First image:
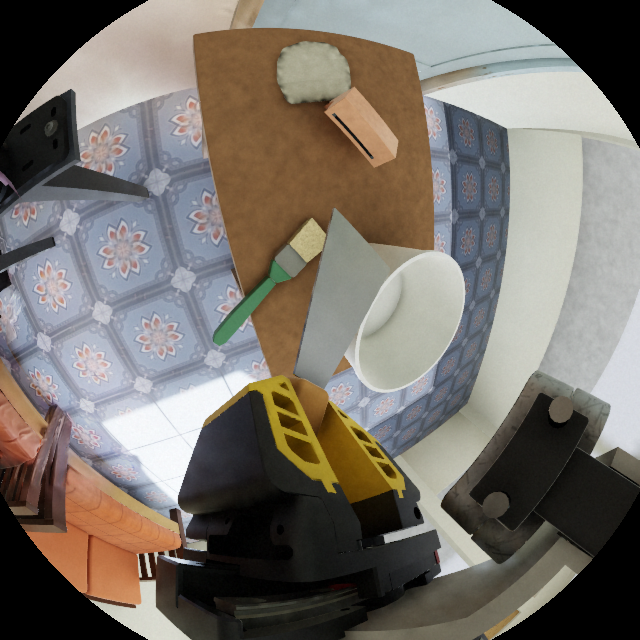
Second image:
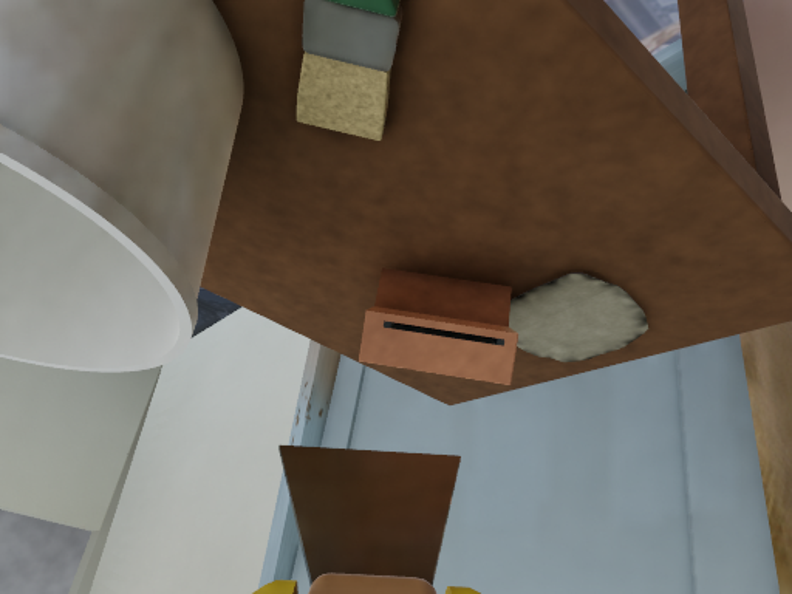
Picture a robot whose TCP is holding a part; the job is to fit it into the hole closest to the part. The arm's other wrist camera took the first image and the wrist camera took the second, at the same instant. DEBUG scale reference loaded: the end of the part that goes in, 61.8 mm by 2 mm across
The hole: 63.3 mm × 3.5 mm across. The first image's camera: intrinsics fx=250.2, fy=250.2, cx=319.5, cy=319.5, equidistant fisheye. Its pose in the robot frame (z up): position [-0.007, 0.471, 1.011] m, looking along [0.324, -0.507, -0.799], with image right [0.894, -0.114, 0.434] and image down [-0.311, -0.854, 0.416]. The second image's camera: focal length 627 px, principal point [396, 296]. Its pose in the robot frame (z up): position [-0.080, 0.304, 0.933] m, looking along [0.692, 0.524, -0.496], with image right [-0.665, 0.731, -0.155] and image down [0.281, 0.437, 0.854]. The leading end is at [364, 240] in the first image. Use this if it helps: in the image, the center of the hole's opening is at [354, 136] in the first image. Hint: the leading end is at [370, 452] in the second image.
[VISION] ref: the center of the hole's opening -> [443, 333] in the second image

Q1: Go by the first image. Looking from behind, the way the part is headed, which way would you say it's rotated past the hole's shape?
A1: Counterclockwise.
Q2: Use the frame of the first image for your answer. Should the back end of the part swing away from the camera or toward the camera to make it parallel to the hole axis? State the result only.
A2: away
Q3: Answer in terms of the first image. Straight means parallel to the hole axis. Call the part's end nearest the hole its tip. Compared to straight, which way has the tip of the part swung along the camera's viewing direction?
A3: Away from the camera
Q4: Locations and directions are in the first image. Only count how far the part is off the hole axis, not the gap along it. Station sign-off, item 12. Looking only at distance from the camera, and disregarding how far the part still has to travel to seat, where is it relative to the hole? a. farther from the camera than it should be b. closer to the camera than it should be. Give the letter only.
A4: b
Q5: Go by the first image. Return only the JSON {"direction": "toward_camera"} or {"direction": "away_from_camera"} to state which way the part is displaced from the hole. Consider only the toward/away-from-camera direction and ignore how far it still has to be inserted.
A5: {"direction": "toward_camera"}
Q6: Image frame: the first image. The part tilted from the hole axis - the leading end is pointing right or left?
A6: right
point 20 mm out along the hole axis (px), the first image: [350, 143]
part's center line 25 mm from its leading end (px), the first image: [354, 267]
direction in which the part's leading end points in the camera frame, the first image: [0.35, -0.85, 0.40]
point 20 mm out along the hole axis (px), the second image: [444, 336]
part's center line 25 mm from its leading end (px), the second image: [370, 476]
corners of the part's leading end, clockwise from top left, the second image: [279, 444], [460, 455], [459, 461], [279, 450]
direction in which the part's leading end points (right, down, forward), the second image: [-0.04, -0.04, 1.00]
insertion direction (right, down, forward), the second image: [0.06, -0.03, 1.00]
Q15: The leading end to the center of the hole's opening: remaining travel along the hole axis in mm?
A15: Unclear from this far: about 134 to 165 mm. A closer look would help.
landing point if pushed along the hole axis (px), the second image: [397, 378]
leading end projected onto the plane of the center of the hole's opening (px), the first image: [388, 139]
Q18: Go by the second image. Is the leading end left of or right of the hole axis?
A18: left
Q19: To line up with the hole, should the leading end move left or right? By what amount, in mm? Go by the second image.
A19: right, 27 mm
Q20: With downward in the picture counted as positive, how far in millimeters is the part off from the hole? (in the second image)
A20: +27 mm
